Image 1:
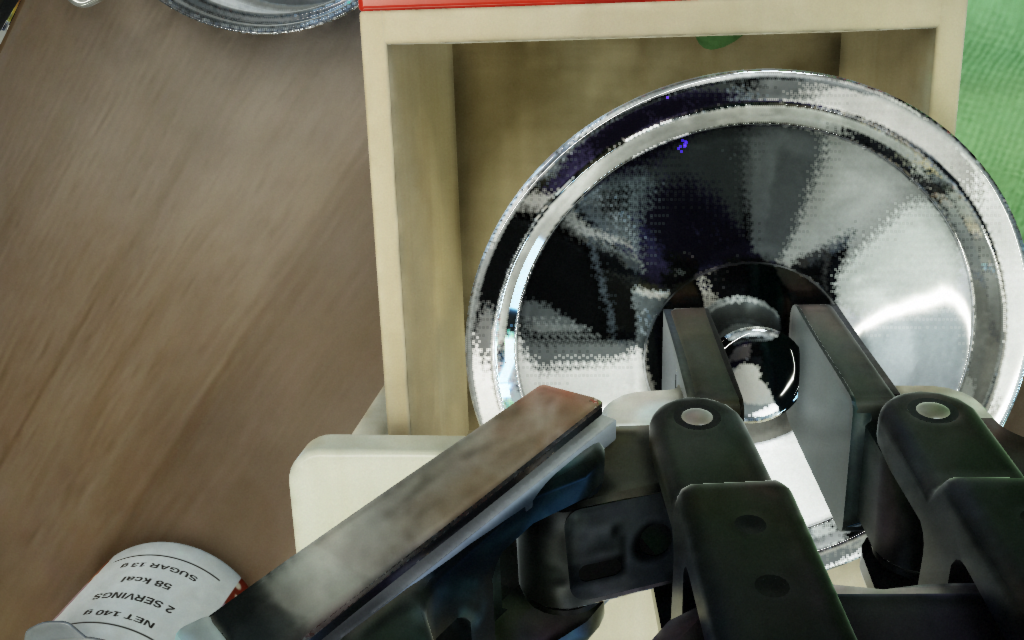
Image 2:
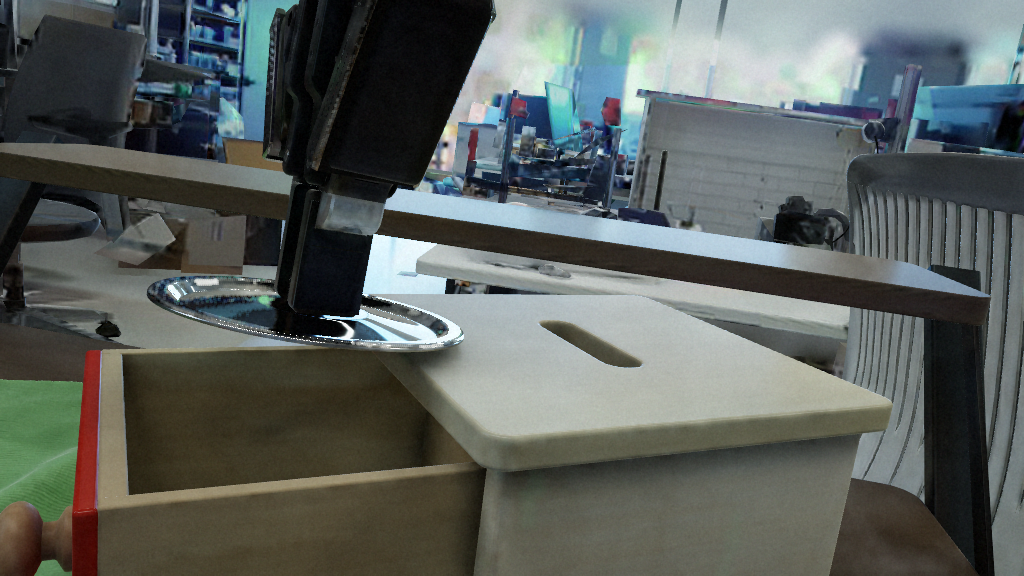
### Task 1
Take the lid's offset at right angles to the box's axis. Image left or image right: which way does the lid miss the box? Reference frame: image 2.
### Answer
Image left
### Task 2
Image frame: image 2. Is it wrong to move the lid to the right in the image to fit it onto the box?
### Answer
No
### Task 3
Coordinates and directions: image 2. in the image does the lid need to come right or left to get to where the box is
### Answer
right
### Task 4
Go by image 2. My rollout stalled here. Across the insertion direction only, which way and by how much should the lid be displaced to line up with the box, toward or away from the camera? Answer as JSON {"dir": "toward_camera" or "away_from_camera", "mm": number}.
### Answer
{"dir": "toward_camera", "mm": 14}
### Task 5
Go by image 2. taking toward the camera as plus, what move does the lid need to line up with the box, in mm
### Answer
+14 mm
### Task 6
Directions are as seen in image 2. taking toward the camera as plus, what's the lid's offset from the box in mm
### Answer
-14 mm
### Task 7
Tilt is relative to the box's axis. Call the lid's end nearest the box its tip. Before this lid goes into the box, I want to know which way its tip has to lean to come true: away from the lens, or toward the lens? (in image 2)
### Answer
Away from the lens
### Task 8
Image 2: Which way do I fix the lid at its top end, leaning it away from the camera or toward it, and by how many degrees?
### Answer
Toward the camera, 5°
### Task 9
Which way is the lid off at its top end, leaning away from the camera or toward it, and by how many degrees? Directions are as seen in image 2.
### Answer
Away from the camera, 5°
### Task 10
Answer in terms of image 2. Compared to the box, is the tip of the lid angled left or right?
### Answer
Left.
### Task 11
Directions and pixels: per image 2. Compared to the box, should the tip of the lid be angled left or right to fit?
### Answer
Right.
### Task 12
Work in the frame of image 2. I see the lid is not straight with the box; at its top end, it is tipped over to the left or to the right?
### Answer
It is tipped to the right.
